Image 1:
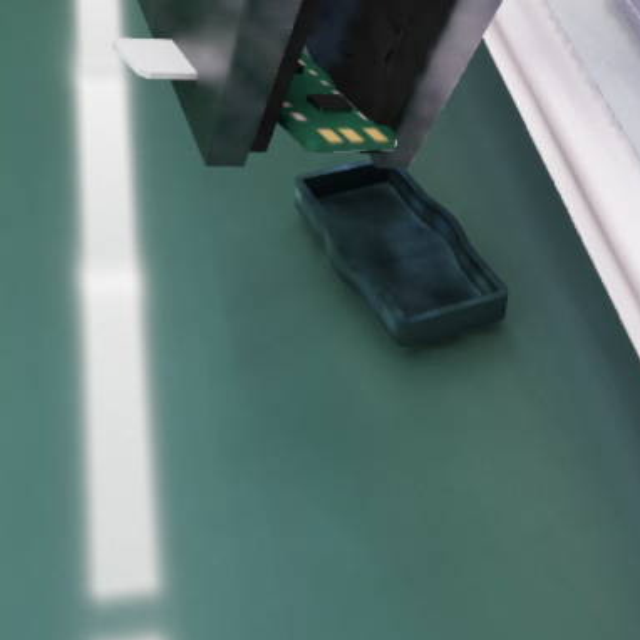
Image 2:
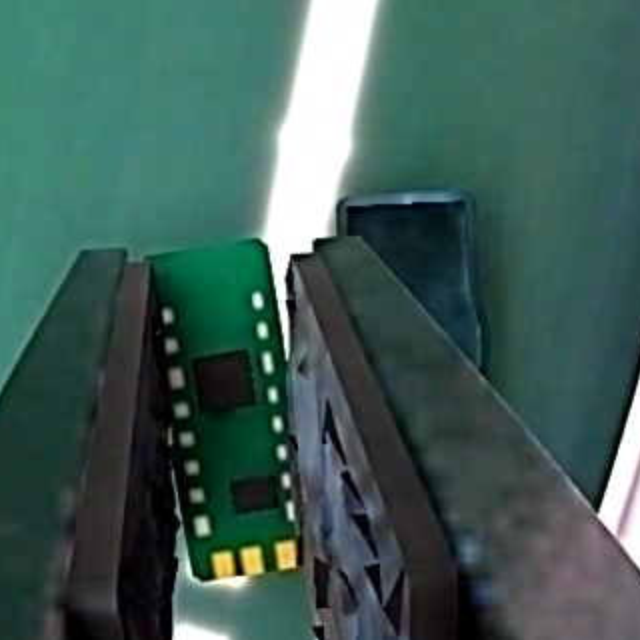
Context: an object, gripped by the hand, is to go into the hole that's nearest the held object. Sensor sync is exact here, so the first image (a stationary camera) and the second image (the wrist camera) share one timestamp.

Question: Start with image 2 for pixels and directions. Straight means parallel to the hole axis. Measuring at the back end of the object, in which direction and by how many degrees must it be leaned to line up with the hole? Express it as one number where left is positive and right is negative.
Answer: +14°
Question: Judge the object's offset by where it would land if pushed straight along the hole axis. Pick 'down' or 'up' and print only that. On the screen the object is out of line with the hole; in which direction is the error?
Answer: down
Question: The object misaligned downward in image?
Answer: Yes
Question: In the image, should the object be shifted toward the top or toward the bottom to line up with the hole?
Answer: Toward the top
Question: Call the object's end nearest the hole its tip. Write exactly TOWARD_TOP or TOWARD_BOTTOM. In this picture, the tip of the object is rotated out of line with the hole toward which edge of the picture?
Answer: TOWARD_BOTTOM
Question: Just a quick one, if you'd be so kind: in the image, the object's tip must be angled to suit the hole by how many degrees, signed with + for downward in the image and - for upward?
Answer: -3°
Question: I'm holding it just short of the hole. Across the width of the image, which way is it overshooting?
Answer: To the left.
